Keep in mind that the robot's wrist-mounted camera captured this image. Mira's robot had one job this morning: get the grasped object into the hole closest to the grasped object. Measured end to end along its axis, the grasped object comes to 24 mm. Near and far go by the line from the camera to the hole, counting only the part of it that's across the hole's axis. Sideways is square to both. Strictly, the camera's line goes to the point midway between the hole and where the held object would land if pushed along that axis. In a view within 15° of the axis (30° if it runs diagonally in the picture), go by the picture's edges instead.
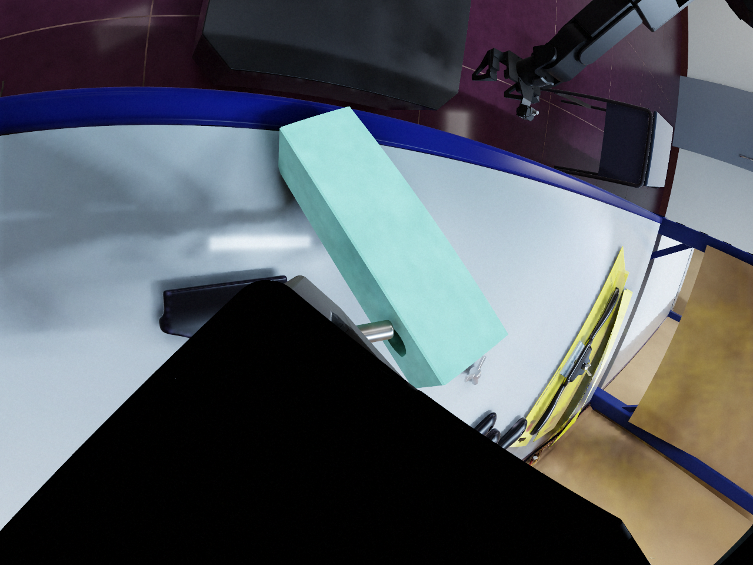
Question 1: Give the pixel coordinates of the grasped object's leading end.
[391, 328]

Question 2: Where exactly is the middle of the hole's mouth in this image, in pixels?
[394, 340]

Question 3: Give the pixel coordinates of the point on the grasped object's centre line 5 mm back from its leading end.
[372, 332]

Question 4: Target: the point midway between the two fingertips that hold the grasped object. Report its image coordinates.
[306, 306]

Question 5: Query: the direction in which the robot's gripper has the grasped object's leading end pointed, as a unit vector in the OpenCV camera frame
[0.93, -0.13, 0.34]

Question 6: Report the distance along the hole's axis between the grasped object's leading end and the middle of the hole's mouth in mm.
1 mm

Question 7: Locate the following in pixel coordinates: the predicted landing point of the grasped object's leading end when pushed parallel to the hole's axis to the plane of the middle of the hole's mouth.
[395, 326]

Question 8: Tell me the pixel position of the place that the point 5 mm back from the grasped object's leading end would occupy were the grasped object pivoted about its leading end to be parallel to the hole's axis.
[374, 338]

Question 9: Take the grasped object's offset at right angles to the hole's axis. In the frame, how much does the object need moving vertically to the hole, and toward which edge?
3 mm, toward the bottom edge

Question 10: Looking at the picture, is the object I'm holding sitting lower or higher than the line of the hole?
higher

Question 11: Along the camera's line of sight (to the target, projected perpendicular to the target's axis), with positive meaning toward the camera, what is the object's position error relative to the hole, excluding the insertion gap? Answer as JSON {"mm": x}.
{"mm": 6}

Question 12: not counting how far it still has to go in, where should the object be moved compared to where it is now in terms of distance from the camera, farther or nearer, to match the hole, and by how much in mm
farther, 6 mm

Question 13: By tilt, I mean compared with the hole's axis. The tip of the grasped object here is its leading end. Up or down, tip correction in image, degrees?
Up 20°

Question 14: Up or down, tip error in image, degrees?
Down 20°
